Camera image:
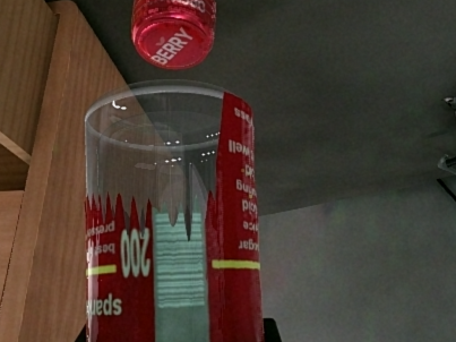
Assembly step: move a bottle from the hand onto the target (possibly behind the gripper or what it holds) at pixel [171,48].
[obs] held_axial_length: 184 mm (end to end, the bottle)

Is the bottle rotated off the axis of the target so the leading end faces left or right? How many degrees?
Left, 6 degrees
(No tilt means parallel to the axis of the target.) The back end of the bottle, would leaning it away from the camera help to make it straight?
No
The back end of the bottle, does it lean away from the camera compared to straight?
Yes
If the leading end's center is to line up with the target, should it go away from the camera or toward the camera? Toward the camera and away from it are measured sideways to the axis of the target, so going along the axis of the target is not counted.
Toward
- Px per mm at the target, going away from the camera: 2.0
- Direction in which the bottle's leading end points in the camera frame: [-0.04, -0.98, 0.19]
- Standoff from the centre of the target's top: 21.0 mm
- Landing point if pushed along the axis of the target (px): [173, 57]
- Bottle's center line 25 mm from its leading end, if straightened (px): [162, 181]
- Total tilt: 11 degrees
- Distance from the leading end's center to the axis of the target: 5.0 mm
